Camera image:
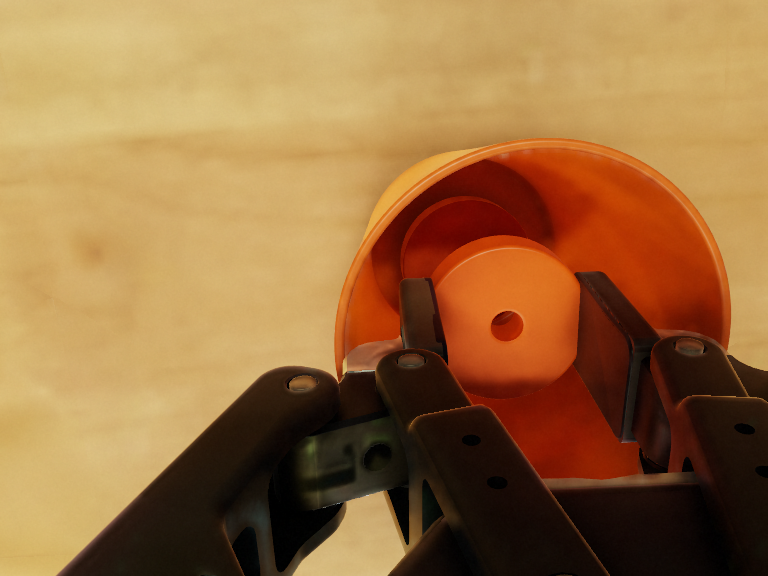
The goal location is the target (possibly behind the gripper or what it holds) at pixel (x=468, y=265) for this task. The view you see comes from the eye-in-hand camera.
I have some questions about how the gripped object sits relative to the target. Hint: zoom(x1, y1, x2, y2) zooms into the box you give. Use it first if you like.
zoom(310, 110, 580, 380)
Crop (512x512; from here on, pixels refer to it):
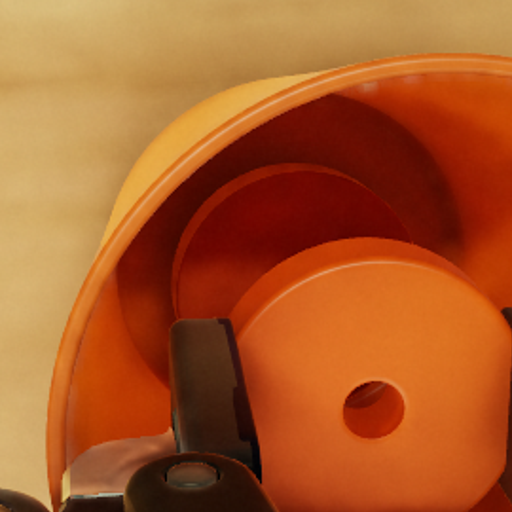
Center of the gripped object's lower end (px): (357, 379)
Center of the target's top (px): (300, 295)
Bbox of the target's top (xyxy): [177, 174, 422, 413]
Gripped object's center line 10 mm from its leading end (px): (372, 409)
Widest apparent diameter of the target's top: 250 px
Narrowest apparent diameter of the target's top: 236 px
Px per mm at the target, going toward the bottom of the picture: 6.5
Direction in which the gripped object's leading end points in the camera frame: [-0.04, -0.32, 0.95]
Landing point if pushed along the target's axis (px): (303, 306)
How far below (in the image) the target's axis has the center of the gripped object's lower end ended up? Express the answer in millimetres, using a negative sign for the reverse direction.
1.7
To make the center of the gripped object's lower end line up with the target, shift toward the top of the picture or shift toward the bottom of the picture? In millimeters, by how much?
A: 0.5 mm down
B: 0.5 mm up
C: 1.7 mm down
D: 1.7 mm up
D
